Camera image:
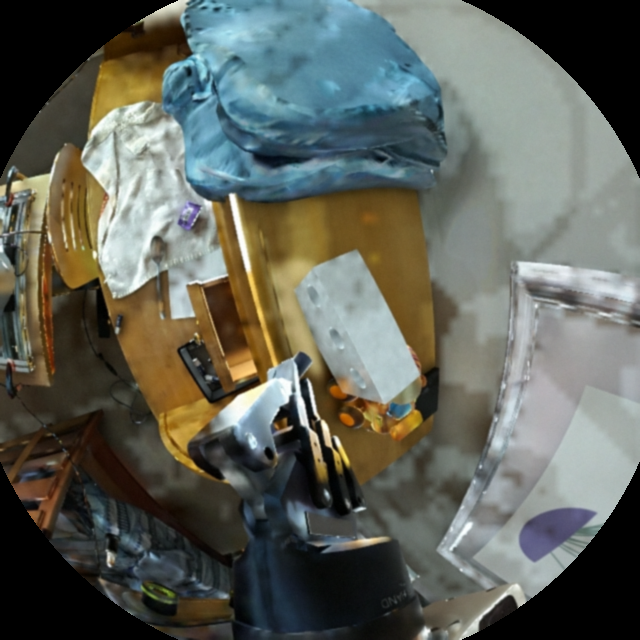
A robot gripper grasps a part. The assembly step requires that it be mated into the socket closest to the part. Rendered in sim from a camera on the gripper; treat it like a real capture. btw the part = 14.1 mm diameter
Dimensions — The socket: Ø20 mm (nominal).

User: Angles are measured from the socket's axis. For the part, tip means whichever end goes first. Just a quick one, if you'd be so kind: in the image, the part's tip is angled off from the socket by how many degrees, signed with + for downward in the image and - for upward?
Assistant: -20°
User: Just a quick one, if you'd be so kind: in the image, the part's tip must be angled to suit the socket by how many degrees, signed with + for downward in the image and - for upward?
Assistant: +20°
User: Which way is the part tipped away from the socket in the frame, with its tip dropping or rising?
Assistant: rising
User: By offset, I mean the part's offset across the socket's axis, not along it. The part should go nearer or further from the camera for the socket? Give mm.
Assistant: Nearer, 4.7 mm.
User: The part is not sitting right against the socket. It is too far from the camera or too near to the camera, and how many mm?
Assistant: Too far from the camera, by 4.7 mm.
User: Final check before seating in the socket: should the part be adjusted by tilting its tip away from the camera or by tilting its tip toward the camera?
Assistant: It should be adjusted by tilting its tip 7° toward the camera.
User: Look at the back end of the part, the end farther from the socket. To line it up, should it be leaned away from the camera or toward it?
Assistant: Away
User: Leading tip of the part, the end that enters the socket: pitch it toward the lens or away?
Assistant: Toward the lens
